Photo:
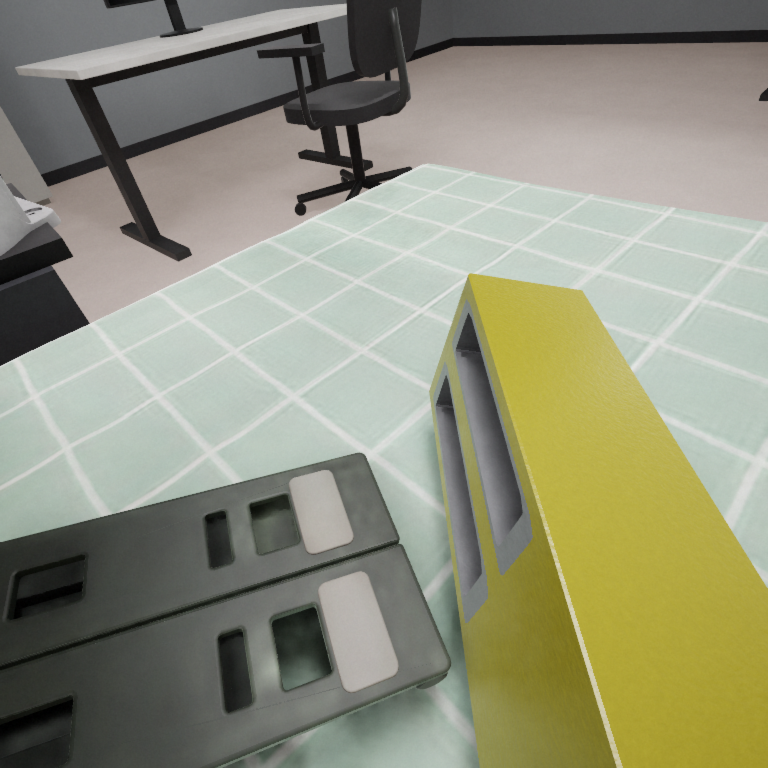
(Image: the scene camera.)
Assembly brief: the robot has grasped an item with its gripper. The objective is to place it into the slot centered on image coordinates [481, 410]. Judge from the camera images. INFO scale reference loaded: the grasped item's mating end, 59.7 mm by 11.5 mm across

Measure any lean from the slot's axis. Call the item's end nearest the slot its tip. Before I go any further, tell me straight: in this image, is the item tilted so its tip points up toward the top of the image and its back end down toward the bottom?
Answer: Yes

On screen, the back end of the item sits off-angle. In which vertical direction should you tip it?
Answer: Up

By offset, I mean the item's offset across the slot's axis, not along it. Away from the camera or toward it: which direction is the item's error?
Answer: Away from the camera.

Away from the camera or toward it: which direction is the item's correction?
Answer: Toward the camera.

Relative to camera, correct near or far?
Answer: Near

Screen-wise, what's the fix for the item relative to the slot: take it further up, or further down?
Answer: Take it further up on the screen.

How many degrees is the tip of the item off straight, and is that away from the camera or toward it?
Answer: 6°, away from the camera

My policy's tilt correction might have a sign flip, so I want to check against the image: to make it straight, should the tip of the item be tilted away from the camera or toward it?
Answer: The tip should be tilted toward the camera.

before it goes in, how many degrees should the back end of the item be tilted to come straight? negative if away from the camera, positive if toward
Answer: -6°
